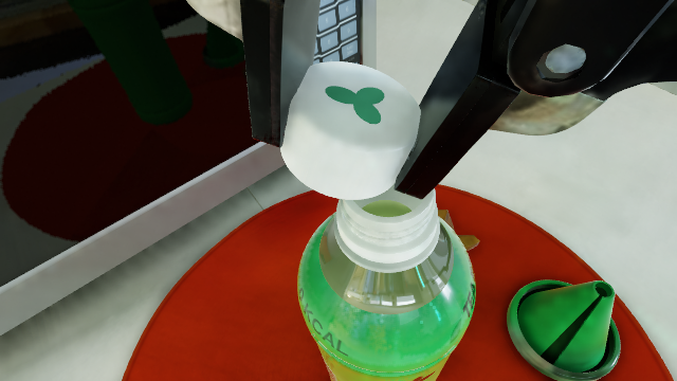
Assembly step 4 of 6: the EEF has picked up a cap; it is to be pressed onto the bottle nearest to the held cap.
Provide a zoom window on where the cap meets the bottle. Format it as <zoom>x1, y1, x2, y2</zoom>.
<zoom>160, 0, 470, 310</zoom>
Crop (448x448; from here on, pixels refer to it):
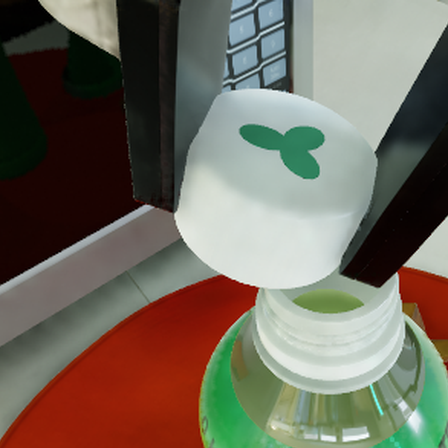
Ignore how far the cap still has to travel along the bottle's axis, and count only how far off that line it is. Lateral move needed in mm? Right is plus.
11.7 mm
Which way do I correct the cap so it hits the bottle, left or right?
right
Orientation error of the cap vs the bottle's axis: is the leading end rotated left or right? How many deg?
18 degrees left
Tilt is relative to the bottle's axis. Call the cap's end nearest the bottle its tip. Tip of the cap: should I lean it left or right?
Right.
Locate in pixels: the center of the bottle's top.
(329, 267)
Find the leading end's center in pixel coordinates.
(262, 220)
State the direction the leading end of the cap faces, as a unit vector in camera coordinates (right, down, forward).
[-0.23, 0.61, 0.76]
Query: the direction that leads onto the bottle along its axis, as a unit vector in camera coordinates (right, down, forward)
[0.08, 0.63, 0.77]
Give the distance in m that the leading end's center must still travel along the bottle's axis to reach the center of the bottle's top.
0.0133 m
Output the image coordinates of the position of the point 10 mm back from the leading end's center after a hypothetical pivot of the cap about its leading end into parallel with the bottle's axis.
(257, 175)
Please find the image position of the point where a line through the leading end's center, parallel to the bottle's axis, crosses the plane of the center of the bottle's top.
(267, 269)
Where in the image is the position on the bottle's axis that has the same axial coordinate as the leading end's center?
(330, 216)
